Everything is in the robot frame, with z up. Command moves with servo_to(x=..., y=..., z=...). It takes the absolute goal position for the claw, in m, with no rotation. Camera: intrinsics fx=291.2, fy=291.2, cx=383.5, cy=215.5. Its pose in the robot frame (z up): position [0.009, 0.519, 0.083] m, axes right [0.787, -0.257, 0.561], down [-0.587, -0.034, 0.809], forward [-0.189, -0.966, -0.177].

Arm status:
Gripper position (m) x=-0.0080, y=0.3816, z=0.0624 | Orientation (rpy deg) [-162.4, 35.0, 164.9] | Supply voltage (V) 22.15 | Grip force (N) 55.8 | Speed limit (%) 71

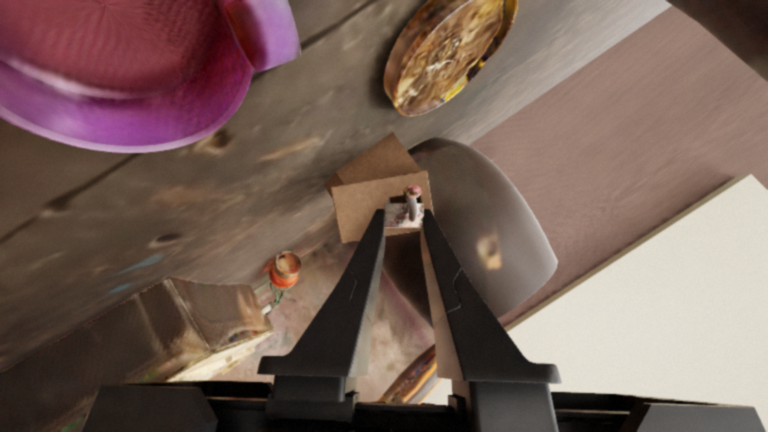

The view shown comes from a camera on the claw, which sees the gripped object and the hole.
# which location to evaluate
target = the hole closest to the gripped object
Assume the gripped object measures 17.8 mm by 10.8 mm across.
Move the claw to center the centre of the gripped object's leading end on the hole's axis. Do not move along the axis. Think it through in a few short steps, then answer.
Now at x=-0.0080, y=0.3816, z=0.0624
Move by x=0.0029, y=0.0002, z=-0.0015
x: -0.0080 + 0.0029 = -0.0051
y: 0.3816 + 0.0002 = 0.3818
z: 0.0624 - 0.0015 = 0.0609
Answer: servo_to(x=-0.0051, y=0.3818, z=0.0609)
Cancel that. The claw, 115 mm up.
servo_to(x=-0.0080, y=0.3816, z=0.1774)
